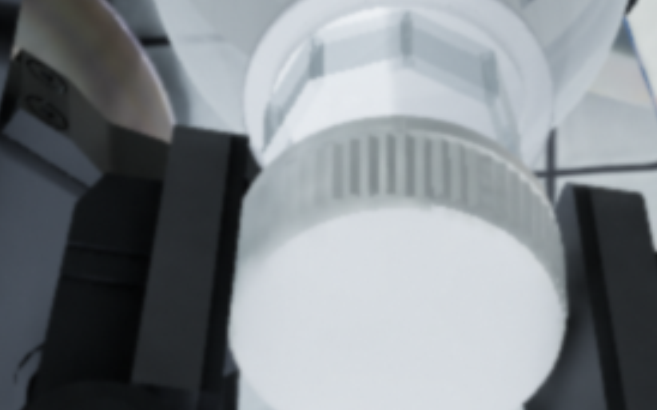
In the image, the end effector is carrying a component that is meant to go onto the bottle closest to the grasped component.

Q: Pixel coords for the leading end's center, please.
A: (396, 244)
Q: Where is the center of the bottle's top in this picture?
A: (393, 168)
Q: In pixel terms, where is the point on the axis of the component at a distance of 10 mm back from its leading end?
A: (397, 317)
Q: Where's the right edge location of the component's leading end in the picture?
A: (558, 240)
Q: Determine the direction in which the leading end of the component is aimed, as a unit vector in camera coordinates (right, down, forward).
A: [-0.06, -0.60, 0.80]
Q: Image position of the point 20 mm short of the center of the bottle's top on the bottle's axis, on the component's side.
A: (396, 299)
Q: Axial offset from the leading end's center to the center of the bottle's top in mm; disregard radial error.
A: 9.9 mm
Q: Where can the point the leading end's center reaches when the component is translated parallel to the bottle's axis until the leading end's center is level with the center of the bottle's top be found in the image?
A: (394, 181)
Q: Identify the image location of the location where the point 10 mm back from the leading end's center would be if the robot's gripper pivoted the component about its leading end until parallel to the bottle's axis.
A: (398, 312)
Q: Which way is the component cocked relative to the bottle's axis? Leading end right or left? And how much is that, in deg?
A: 0.7° right
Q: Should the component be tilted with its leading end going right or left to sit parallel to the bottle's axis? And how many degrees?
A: 0.7° left
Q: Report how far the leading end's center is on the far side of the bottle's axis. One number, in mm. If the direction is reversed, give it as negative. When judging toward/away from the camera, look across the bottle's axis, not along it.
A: 1.5
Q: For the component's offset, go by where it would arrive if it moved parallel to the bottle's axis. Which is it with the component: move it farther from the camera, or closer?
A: Move it closer to the camera, 1.5 mm.
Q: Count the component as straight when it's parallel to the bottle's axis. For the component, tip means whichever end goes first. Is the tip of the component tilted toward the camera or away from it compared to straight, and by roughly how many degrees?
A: Toward the camera, 3.2°
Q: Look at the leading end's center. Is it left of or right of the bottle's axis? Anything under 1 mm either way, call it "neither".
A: neither
